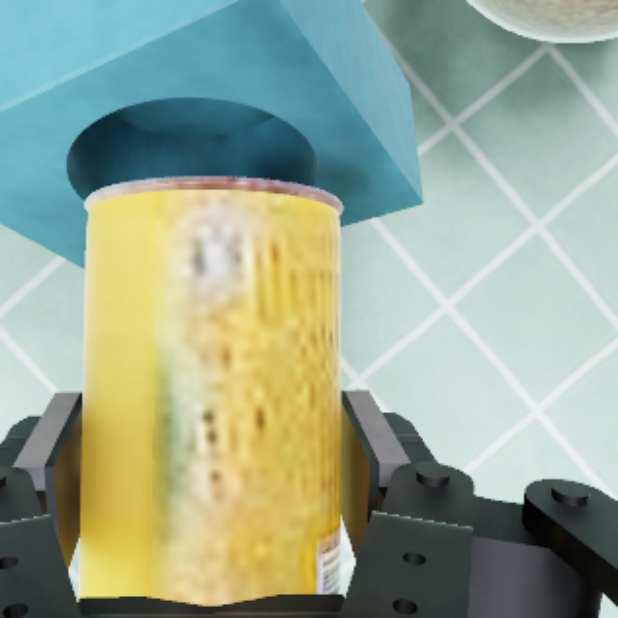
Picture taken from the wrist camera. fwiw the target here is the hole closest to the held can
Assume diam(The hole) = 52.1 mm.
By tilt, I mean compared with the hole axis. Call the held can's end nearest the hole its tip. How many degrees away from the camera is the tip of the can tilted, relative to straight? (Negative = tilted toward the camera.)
-19°

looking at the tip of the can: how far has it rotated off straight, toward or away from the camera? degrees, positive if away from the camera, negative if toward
-19°

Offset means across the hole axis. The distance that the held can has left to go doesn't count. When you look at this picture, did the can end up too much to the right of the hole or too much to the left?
right

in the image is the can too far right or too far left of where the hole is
too far right

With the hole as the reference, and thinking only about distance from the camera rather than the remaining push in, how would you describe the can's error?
Closer to the camera than the target

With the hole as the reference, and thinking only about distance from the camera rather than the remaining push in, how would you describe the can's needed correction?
Further from the camera
